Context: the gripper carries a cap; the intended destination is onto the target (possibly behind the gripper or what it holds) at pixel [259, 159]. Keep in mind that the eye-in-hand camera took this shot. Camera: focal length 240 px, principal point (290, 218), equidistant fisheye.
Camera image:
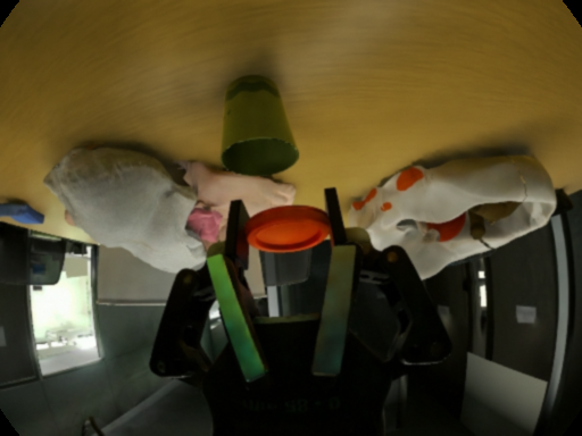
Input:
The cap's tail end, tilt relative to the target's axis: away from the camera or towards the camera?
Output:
towards

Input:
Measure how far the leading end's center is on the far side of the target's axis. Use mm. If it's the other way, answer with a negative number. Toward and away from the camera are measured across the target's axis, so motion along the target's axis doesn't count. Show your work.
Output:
Leading end at (287, 226), target at (259, 159)
Gap along the axis ≈ 35.4 mm
Pushed straight on, it lands at (283, 172)
Its miss has a component of 14.5 px away from the camera
Scale that way ≈ 0.72 px/mm
Offset = 14.5 / 0.72 = 20.1 mm
=> 20.1

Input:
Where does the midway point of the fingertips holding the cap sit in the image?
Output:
(284, 199)

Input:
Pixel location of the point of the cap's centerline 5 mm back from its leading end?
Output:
(288, 234)

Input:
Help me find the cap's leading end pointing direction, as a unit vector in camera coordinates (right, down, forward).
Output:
[-0.10, -0.88, 0.46]
